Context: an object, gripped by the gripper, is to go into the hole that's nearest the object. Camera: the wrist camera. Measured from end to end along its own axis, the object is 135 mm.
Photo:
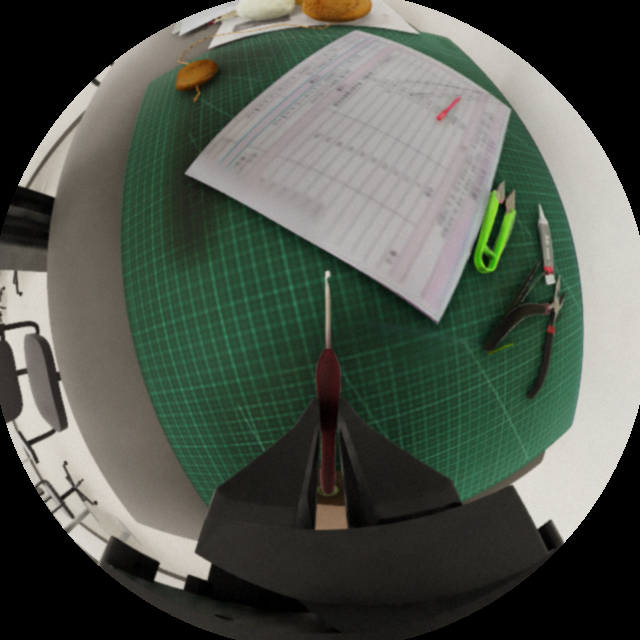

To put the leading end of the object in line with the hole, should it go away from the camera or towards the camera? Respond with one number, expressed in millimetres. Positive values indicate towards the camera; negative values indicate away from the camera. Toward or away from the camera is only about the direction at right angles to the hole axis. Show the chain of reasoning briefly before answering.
Leading end at (328, 492), hole at (328, 489)
Gap along the axis ≈ 2.9 mm
Pushed straight in, it lands at (328, 495)
Its miss has a component of 5.5 px towards the camera
Scale that way ≈ 1.01 px/mm
Offset = 5.5 / 1.01 = 5.4 mm
=> -5.4
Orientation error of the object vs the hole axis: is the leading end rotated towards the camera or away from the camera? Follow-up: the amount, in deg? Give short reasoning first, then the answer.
Leading end at (328, 492)
50 mm back along its center line: (328, 436)
If it were straight, that would be at (329, 432)
The difference has a component of 3.7 px towards the camera
At about 0.97 px/mm, that's 3.7 / 0.97 = 3.8 mm
Its rear end leans asin(3.8 / 50) = 4° that way, so its leading end points away from the camera
=> 4 degrees away
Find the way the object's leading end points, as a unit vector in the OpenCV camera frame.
[0.01, 0.99, 0.15]
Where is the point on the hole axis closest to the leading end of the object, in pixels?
(328, 487)
